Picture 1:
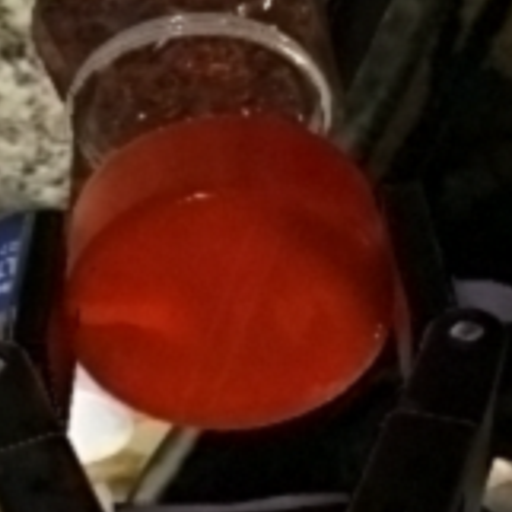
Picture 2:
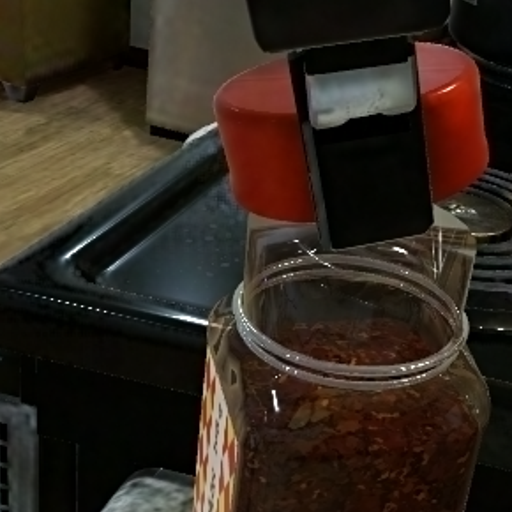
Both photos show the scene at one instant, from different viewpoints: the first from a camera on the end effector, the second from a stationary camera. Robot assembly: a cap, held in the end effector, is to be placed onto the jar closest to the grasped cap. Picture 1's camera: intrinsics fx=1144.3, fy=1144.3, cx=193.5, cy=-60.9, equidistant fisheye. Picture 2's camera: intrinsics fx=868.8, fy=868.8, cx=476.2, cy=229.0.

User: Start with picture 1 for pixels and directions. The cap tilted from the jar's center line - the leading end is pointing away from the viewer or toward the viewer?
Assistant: away
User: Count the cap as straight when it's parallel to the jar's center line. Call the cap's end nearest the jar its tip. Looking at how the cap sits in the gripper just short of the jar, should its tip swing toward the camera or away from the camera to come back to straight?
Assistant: Its tip should swing 16° toward the camera.
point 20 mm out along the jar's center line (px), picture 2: [378, 141]
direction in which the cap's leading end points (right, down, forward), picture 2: [0.09, 0.89, 0.44]
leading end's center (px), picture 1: [224, 243]
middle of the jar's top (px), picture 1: [203, 202]
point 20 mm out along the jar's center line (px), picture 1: [209, 289]
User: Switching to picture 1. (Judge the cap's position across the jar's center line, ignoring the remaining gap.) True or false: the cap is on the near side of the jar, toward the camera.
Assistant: True
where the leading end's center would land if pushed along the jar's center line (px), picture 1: [220, 194]
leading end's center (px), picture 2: [361, 170]
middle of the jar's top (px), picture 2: [365, 226]
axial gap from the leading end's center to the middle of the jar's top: 12 mm
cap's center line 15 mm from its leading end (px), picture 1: [228, 296]
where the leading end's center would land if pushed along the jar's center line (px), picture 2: [354, 219]
